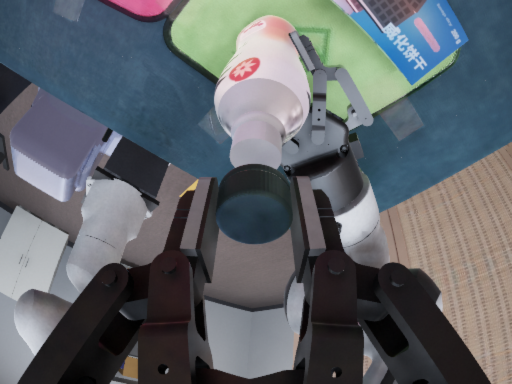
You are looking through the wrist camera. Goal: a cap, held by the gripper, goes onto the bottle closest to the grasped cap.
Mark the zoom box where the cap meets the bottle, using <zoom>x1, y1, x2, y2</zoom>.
<zoom>180, 80, 350, 250</zoom>
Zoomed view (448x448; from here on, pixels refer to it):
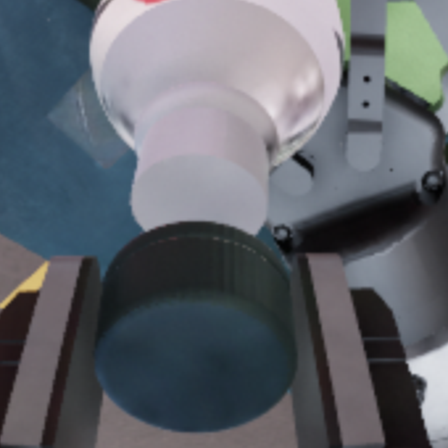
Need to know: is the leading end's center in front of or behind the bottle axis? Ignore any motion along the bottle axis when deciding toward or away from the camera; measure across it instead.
In front
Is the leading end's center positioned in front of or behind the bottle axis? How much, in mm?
3.7 mm in front
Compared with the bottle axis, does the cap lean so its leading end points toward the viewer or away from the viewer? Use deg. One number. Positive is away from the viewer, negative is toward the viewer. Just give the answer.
13
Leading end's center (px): [196, 297]
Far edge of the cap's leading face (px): [190, 364]
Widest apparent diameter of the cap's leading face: 189 px
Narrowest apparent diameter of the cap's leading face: 145 px
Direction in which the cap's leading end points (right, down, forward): [0.01, -0.64, 0.77]
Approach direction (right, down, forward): [0.08, -0.79, 0.61]
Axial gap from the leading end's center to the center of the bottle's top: 25.0 mm
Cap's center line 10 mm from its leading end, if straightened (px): [191, 347]
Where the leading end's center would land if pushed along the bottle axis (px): [207, 194]
